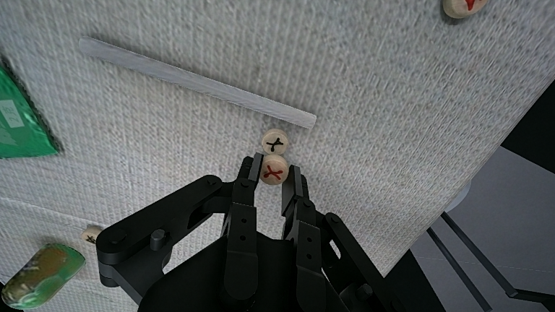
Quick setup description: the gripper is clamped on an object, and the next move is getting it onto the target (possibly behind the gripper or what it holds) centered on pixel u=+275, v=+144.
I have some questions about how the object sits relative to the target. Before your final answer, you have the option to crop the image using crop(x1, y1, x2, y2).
crop(220, 100, 320, 200)
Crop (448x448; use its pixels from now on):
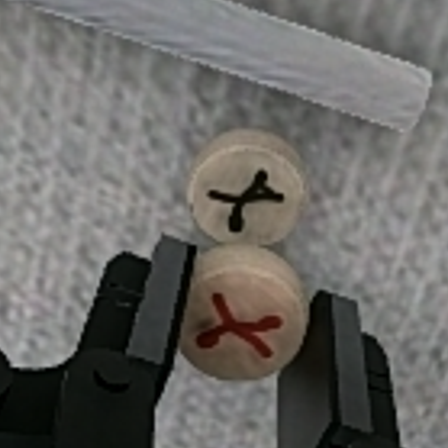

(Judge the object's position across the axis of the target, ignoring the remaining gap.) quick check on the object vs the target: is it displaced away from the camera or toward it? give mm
away from the camera, 8.5 mm

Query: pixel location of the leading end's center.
(239, 298)

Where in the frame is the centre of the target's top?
(246, 201)

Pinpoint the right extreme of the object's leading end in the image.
(303, 303)

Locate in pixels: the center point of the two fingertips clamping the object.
(237, 328)

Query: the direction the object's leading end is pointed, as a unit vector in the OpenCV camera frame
[0.00, -0.43, 0.90]

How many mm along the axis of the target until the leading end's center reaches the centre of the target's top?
23.2 mm

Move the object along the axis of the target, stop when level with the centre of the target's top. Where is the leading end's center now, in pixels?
(245, 237)
